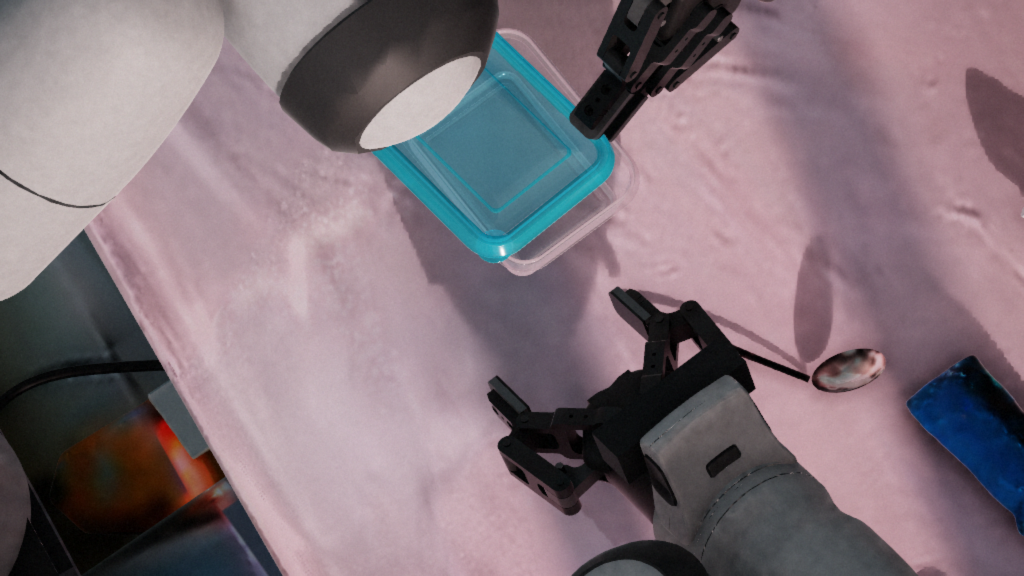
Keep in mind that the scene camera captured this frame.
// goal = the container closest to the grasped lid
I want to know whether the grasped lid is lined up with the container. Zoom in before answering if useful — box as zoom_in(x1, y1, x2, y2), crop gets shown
zoom_in(230, 0, 720, 490)
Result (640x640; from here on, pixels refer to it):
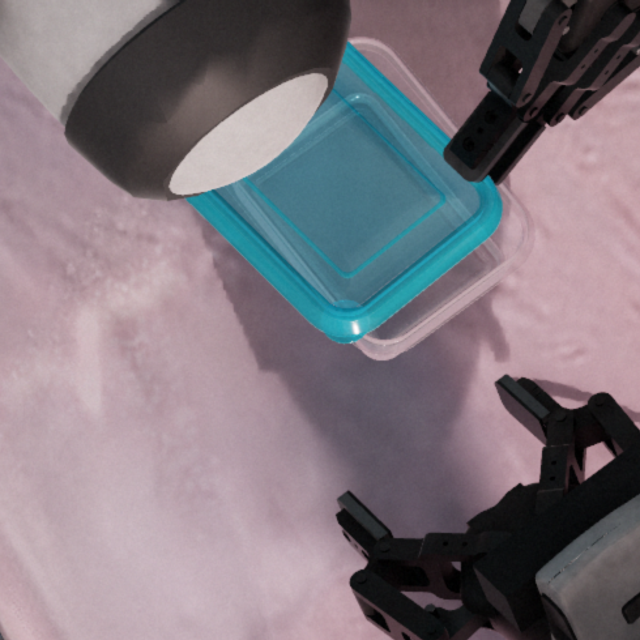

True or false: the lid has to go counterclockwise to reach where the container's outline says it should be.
False.

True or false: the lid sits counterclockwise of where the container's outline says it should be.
True.

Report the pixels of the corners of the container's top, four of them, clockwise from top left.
(200, 141), (369, 21), (547, 235), (377, 360)

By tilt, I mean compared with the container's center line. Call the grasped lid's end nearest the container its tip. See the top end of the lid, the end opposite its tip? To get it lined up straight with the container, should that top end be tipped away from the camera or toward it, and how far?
Toward the camera, 9 degrees.

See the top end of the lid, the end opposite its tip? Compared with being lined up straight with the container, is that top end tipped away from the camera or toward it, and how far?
Away from the camera, 9 degrees.

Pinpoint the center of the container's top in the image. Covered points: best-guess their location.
(373, 188)

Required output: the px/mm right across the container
2.2

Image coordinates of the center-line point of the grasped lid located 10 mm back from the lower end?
(325, 167)

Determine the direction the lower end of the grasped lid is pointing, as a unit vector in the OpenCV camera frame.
[-0.01, 0.45, 0.89]

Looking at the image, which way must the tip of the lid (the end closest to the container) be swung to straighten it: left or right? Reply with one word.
left

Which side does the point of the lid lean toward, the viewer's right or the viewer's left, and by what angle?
The viewer's right, 2°

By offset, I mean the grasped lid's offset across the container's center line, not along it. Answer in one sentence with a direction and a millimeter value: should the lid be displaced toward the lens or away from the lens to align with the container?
It should be displaced 6 mm away from the lens.

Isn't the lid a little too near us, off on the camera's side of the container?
Yes
